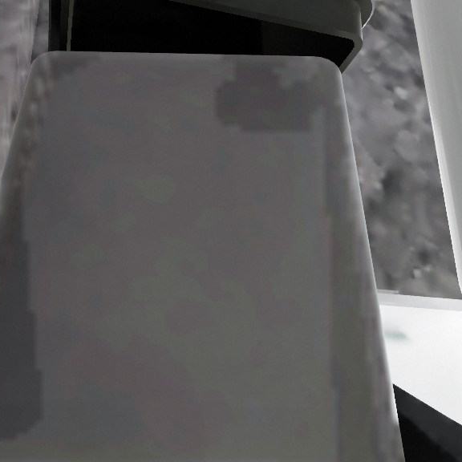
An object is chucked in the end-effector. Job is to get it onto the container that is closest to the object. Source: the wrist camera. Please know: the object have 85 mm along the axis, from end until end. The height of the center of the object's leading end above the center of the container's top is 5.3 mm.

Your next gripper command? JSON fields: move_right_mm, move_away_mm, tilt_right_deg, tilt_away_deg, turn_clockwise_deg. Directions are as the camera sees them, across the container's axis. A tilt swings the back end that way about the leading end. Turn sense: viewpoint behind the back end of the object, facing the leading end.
{"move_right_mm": 0.3, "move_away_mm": -14.9, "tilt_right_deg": 0, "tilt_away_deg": 7, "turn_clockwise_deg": 14}

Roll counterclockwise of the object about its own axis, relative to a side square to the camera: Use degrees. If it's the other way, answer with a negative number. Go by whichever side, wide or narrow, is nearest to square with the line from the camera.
1
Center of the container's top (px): (186, 100)
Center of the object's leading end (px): (183, 153)
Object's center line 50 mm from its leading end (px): (175, 336)
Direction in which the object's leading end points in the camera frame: [0.05, -0.86, 0.51]
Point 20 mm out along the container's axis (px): (184, 173)
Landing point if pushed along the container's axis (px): (184, 136)
